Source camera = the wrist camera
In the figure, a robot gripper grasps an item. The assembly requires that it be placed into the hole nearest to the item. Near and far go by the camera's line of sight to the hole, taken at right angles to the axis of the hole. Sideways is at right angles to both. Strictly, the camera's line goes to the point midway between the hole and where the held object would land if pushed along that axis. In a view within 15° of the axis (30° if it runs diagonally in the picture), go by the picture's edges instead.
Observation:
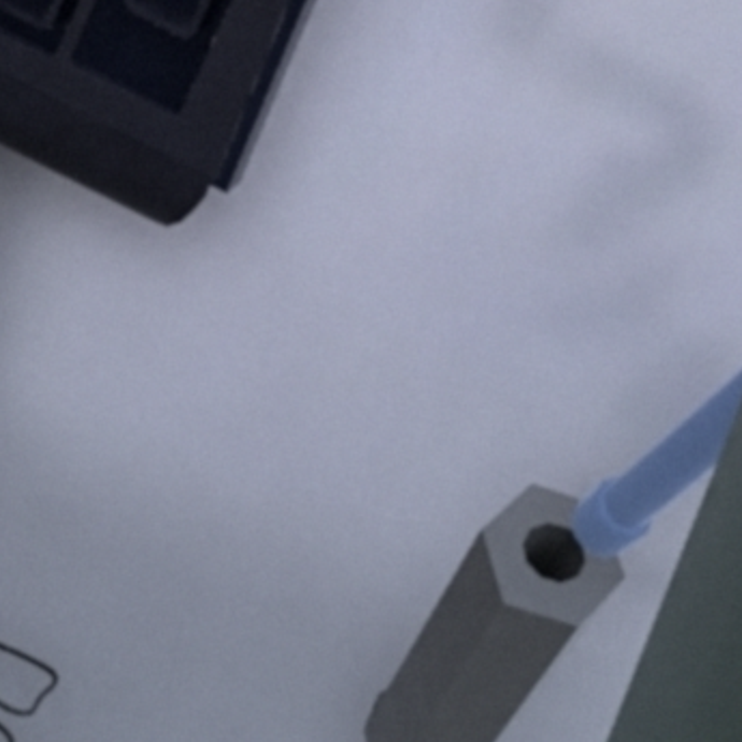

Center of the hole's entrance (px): [554, 552]
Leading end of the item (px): [598, 529]
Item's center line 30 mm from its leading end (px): [712, 432]
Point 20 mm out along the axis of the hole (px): [607, 471]
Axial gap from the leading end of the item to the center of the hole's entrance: 16.7 mm
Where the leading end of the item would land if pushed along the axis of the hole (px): [553, 595]
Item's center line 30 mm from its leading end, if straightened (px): [695, 388]
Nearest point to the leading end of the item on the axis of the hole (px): [598, 485]
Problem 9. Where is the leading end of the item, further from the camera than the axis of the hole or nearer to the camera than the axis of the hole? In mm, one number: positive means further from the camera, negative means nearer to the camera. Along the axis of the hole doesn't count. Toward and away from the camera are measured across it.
-4.6
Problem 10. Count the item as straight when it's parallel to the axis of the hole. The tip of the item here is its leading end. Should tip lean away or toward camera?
toward
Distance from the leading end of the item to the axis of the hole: 5.4 mm
